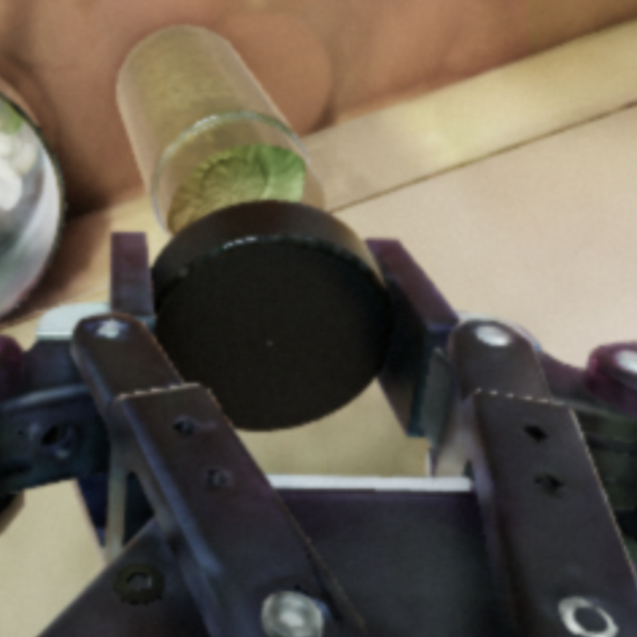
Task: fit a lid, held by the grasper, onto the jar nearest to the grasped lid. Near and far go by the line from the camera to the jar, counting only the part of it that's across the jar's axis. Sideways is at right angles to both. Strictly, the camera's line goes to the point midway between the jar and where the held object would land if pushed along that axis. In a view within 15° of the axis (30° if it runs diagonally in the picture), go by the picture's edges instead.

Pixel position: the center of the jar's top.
[234, 191]

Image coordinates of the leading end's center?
[259, 300]

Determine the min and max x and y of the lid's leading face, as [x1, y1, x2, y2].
[142, 198, 377, 389]

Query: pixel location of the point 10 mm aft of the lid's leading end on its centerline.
[267, 334]

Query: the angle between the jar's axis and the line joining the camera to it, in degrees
32.6

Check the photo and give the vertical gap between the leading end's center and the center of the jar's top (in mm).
58.8

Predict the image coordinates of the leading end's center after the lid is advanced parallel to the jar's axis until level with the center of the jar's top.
[196, 162]

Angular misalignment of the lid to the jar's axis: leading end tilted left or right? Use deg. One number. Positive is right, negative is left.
6.9

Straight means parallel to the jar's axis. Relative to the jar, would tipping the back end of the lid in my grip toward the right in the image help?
Yes

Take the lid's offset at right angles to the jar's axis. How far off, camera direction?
12.9 mm too close to the camera.

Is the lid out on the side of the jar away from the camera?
No

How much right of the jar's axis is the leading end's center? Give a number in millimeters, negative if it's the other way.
-5.4
